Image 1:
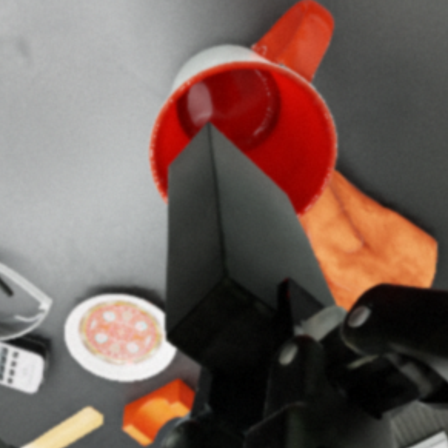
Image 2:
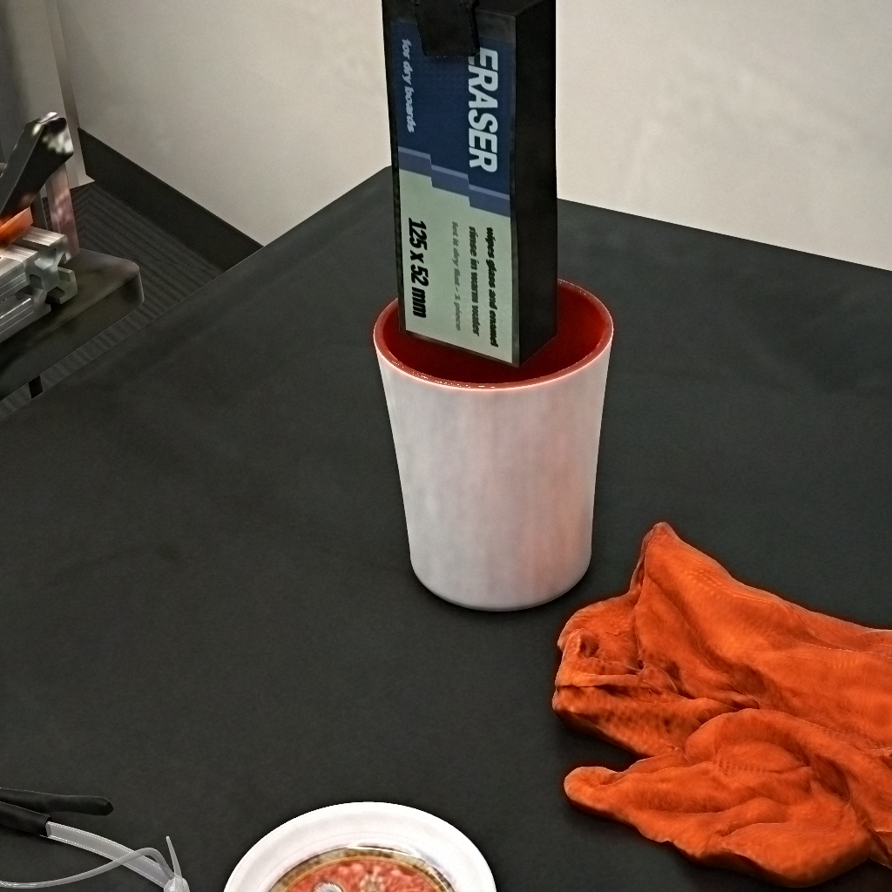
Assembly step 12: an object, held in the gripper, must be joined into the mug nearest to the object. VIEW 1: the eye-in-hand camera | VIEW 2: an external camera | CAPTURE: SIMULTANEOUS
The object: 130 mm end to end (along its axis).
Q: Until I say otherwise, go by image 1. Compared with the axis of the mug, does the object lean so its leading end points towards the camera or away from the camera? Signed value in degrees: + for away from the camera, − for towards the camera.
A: 0
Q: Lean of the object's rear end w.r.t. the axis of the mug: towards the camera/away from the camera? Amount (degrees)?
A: 0 degrees
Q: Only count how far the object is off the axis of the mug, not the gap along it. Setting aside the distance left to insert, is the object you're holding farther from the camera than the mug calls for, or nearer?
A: Farther
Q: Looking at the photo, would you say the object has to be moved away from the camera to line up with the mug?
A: No
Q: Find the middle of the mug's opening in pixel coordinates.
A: (244, 155)
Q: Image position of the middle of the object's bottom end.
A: (228, 179)
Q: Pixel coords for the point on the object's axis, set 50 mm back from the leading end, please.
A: (239, 227)
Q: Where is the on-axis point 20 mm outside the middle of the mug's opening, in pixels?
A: (249, 170)
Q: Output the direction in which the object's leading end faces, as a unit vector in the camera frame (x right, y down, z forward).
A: [-0.09, -0.22, 0.97]
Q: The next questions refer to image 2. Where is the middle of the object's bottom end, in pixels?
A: (477, 334)
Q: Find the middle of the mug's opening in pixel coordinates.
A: (492, 325)
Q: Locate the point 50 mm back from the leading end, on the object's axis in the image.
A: (473, 211)
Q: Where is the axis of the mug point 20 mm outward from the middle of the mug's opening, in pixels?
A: (491, 277)
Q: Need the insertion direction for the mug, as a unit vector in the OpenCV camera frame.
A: [0.05, 0.84, 0.55]
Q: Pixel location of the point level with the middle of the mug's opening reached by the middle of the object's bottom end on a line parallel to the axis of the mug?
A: (477, 341)
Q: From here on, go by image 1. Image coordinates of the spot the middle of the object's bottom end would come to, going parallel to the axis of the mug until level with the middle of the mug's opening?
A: (228, 177)
